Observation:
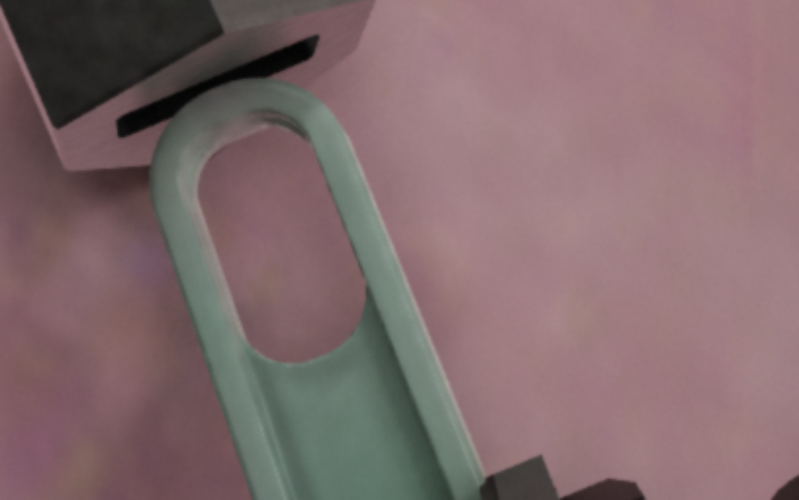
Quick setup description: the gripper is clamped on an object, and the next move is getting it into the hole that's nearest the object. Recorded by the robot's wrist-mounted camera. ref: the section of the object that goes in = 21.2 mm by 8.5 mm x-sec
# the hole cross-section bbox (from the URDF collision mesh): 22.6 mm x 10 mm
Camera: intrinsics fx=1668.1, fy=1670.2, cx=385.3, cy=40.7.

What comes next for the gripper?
Swing the object's back end 4° right and 4° to the far side, pivoting on its leading end. Turn it 13° clockwise, as seen from its back end. Shift the object 0.8 mm to the near side. Then guide it straight in.
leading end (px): (223, 94)
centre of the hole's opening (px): (218, 86)
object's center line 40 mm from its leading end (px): (361, 462)
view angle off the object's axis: 73°
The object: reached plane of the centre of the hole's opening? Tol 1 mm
yes
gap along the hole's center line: 0.8 mm
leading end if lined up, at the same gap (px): (221, 93)
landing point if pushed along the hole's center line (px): (220, 87)
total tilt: 6°
